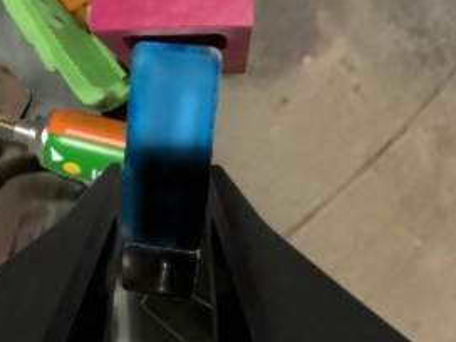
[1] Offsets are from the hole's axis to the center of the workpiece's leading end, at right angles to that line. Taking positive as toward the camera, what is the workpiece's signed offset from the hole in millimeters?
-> +3.7 mm

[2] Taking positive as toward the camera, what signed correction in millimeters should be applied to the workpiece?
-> -3.7 mm

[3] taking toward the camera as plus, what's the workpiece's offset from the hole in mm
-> +3.7 mm

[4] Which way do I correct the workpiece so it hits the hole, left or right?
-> left

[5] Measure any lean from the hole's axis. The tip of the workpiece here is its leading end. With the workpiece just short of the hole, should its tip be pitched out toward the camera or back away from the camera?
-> Back away from the camera

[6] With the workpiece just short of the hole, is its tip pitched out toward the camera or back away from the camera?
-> Out toward the camera

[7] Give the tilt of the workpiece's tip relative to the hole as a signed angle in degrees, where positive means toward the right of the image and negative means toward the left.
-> +4°
